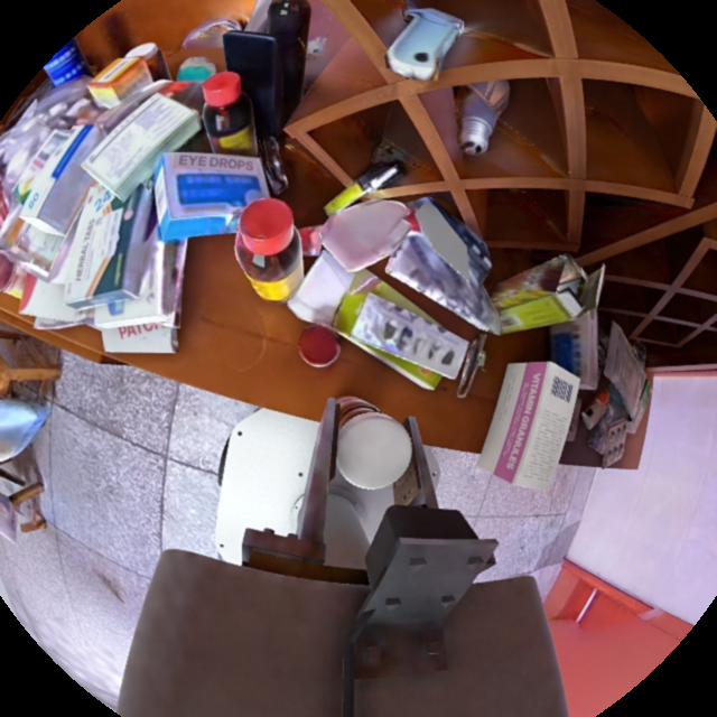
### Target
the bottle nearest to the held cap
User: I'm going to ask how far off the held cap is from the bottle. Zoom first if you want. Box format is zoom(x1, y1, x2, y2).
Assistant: zoom(280, 360, 420, 500)
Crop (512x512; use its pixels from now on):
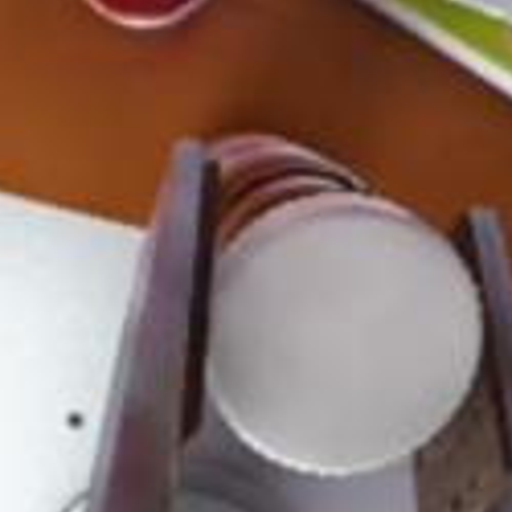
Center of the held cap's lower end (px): (331,323)
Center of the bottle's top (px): (311,276)
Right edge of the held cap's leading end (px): (460,315)
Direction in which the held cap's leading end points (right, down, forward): [-0.17, 0.01, 0.99]
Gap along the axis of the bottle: 30 mm
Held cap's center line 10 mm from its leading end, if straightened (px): (349,343)
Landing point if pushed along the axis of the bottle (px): (288,277)
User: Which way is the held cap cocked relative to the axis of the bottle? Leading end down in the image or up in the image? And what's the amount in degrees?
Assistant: Up, 2°
